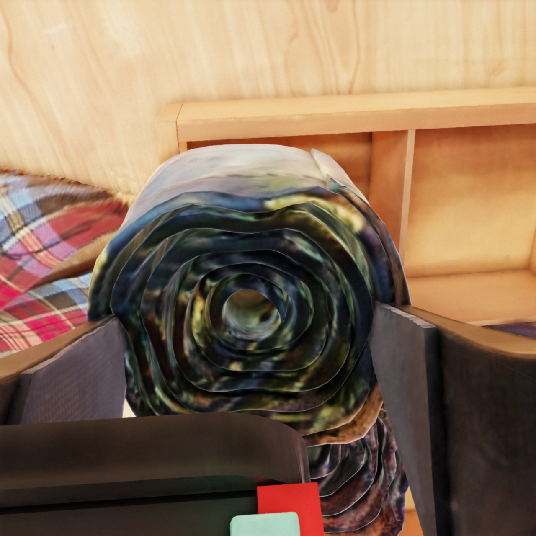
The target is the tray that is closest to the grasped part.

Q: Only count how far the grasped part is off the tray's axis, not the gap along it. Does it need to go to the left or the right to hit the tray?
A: right
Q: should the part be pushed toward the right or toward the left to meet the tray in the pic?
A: toward the right
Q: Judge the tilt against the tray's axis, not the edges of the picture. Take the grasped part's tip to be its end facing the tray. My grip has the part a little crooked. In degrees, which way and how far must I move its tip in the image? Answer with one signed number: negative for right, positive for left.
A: 3°
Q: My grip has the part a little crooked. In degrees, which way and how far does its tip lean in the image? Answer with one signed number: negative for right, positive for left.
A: -3°
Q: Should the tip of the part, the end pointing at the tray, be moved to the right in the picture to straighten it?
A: No
